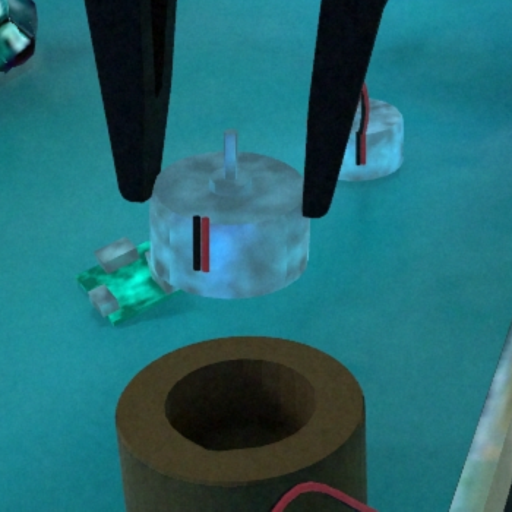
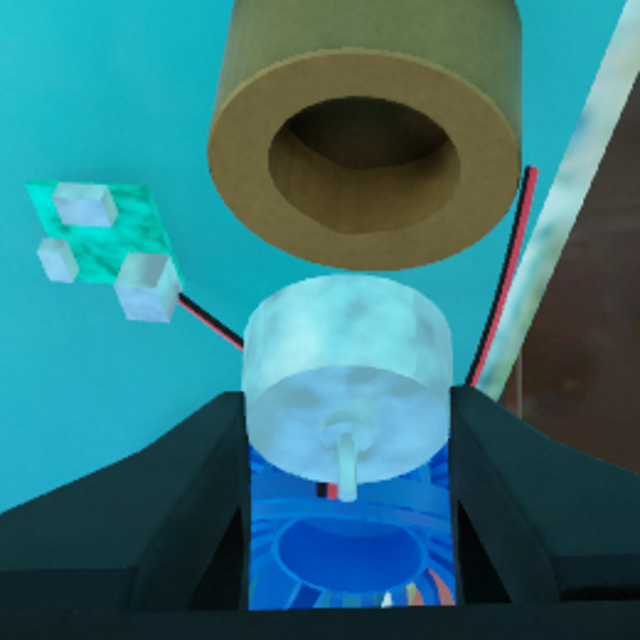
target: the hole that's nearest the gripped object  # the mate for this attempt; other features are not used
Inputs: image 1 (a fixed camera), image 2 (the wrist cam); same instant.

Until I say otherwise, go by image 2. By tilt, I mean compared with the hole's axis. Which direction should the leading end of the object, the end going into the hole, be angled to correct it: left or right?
right
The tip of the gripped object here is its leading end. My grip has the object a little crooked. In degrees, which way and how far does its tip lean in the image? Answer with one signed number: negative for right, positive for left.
4°
